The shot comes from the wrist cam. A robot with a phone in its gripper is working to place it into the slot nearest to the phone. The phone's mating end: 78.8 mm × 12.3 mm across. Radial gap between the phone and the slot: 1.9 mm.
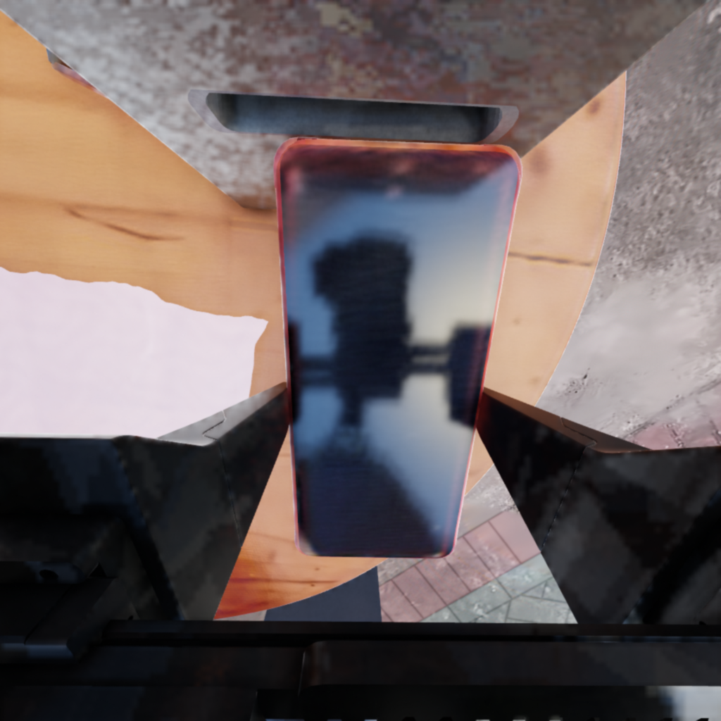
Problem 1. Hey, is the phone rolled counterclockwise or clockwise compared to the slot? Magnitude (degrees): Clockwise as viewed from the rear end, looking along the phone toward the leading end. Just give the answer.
Counterclockwise, 1 degree

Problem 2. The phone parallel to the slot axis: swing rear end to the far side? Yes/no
No

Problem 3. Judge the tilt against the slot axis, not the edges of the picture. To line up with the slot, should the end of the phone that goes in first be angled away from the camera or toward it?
away

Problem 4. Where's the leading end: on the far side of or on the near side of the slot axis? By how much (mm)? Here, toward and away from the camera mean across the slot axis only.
Far side, 6 mm

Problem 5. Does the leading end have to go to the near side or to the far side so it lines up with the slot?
Near side

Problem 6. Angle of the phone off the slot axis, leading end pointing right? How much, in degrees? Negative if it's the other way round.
0

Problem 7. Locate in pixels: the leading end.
(399, 145)

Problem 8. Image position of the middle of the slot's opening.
(357, 120)

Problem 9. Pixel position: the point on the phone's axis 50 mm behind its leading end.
(389, 306)

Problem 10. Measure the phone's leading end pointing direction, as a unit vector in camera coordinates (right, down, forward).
[0.03, -0.96, -0.29]

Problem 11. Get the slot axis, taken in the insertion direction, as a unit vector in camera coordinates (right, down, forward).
[0.03, -0.97, -0.23]

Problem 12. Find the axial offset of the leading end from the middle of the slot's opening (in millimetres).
3 mm

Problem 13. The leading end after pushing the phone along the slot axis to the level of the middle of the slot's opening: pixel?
(400, 134)
